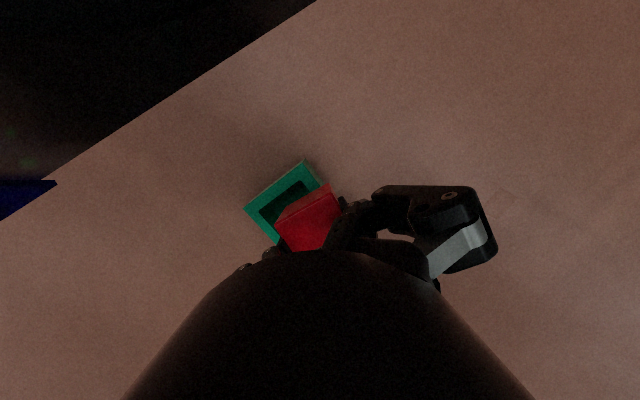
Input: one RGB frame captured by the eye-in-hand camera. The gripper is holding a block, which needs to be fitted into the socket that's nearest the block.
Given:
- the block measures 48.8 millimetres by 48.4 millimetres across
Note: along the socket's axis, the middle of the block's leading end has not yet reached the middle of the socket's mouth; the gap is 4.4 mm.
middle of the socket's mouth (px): (295, 216)
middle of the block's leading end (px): (319, 215)
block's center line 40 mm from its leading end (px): (318, 231)
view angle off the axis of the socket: 24°
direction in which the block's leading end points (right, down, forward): [0.01, -0.23, 0.97]
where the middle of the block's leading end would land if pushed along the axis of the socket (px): (319, 213)
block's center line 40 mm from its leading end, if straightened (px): (318, 235)
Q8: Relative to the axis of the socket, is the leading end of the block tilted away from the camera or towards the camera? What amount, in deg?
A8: away, 5°
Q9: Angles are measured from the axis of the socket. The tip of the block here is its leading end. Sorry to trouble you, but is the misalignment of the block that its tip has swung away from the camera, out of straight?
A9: Yes
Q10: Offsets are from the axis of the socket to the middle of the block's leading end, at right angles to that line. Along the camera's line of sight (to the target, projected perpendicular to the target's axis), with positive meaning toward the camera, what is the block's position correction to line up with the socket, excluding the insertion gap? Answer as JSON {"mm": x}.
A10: {"mm": -6.9}
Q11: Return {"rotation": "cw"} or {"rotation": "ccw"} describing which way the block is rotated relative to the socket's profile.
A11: {"rotation": "cw"}
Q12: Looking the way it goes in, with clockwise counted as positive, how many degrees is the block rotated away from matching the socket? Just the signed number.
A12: +6
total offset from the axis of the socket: 23.6 mm
